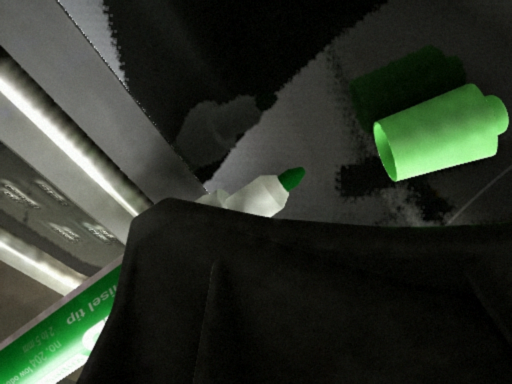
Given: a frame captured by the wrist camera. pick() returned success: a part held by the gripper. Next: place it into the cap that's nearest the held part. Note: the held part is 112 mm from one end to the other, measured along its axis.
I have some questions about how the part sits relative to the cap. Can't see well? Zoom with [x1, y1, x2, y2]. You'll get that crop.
[190, 20, 480, 310]
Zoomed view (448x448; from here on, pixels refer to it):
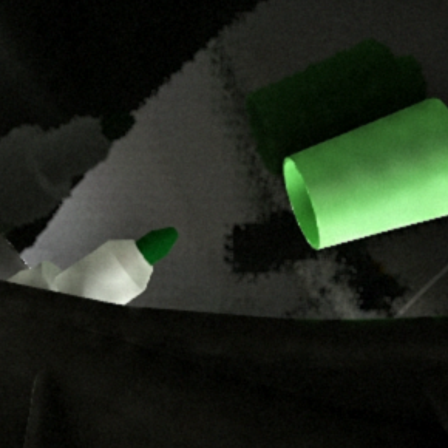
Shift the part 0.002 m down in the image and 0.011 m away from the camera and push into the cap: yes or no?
No. Swing the part's rear end 16° up in the image and 5° towards the camera, pivoting on its leading end. Then make that move, and slide it straight in.
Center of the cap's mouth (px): (300, 203)
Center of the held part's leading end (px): (176, 230)
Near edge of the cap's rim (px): (310, 200)
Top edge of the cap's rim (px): (286, 161)
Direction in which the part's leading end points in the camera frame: [0.80, -0.57, -0.18]
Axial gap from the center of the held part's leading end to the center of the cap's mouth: 0.020 m
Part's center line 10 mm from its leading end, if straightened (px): (112, 252)
